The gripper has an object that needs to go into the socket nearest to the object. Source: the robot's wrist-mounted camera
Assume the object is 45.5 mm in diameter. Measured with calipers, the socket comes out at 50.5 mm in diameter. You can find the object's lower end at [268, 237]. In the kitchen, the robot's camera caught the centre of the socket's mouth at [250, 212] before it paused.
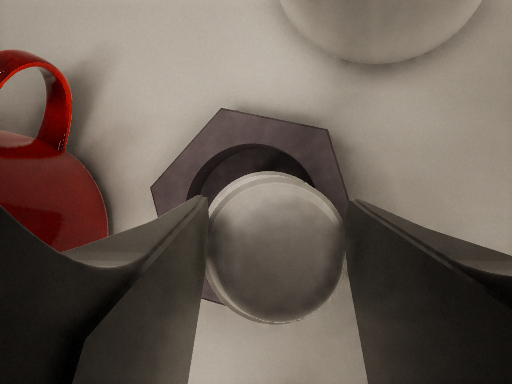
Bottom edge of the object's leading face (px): [268, 304]
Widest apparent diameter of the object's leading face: 133 px
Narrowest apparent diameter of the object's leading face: 131 px
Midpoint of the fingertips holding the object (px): [273, 210]
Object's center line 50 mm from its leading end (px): [275, 251]
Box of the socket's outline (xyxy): [184, 143, 319, 282]
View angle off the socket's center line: 14°

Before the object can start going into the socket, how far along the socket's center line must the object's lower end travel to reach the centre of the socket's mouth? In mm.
Hard to tell when looking along the axis: about 0 to 13 mm. A side view would help.
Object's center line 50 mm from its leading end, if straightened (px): [228, 242]
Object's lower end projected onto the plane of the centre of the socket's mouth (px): [273, 237]

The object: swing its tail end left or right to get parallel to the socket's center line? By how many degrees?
Left, 14°

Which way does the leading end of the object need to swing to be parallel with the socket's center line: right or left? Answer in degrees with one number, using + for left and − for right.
-14

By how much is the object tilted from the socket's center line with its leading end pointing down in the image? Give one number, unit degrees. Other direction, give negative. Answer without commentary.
-3

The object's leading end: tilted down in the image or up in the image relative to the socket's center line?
Up

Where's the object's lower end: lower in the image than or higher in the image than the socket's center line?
Lower

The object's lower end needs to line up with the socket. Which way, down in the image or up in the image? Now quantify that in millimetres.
Up, 9.0 mm
